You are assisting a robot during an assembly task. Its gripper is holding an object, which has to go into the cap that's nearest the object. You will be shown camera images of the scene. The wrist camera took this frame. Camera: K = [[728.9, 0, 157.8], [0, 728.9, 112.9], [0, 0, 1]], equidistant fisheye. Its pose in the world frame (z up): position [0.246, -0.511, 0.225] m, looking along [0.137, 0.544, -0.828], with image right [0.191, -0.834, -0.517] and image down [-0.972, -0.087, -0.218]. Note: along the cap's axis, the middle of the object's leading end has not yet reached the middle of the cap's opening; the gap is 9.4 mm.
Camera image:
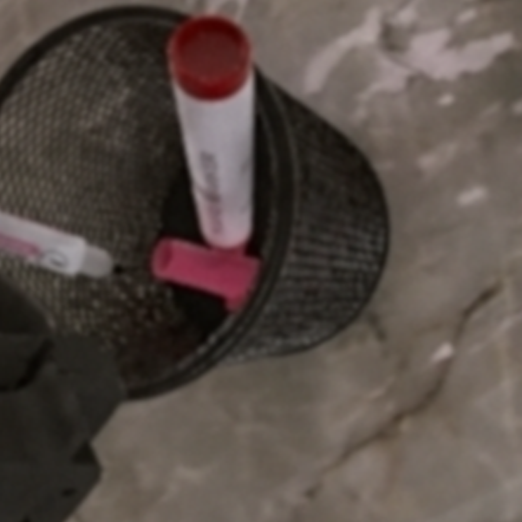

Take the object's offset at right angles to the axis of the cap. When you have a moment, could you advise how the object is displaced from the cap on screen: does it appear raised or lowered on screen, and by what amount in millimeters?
Lowered, 6.5 mm

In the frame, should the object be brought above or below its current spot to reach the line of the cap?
Above

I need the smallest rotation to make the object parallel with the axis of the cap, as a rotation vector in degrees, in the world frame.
[2, -1, 0]

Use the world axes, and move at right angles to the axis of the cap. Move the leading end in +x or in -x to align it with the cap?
+x

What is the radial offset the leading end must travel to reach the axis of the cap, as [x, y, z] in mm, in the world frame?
[6.5, -0.3, -0.6]

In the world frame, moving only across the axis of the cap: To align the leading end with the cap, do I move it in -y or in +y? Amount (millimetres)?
-y, 0.3 mm
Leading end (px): [127, 271]
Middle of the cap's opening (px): [162, 256]
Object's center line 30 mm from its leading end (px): [24, 240]
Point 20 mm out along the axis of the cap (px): [99, 238]
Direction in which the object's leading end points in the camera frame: [0.84, 0.35, 0.41]
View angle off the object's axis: 64 deg
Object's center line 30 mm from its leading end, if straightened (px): [25, 243]
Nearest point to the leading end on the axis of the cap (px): [133, 248]
